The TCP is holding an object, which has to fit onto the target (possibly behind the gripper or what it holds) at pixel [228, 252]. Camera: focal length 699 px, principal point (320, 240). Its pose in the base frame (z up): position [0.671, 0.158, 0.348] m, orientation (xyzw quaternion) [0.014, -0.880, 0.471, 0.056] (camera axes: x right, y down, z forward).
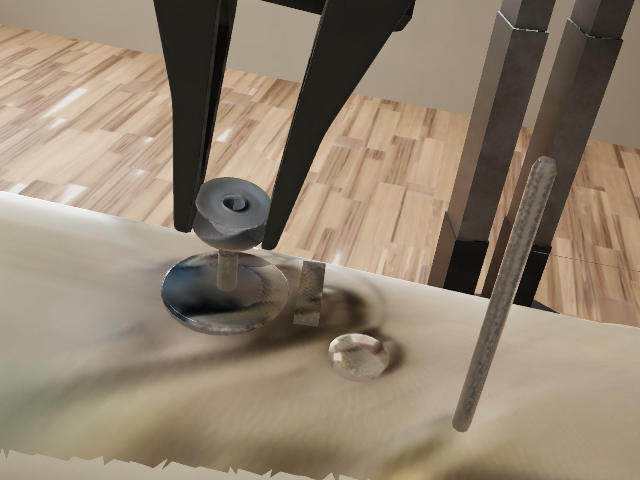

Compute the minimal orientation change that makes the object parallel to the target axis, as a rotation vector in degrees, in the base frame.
[9, 6, 0]

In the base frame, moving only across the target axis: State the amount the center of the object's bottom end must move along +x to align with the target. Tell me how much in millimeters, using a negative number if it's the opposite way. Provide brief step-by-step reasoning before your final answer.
Move right ≈ 0.0 mm, along [-1.00, -0.05, 0.00]
Move to the far side ≈ -0.9 mm, along [0.05, -1.00, 0.00]
x: 0.0 × -1.0 + -0.9 × 0.05 = 0.0 mm
=> 0.0

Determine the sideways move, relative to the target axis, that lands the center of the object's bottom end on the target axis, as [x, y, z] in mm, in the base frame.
[-0.1, 0.9, 0.0]

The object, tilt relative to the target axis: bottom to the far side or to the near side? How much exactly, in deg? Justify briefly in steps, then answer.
If it were straight, the object would be seen about 57° from end-on
It's seen about 48° from end-on
Its rear end leans 57 - 48 = 9° to the near side, so its bottom points to the far side
=> far side, 9 deg

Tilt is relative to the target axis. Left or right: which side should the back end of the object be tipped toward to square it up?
Left

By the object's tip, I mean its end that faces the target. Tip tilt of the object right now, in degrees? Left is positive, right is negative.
+6°

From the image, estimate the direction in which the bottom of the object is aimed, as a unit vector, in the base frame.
[0.11, -0.16, -0.98]

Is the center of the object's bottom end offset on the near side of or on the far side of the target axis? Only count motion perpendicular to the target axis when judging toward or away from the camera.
far side
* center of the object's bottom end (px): (229, 224)
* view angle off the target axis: 55 deg
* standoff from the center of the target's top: 8.6 mm
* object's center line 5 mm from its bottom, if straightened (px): (230, 209)
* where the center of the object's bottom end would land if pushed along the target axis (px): (228, 250)
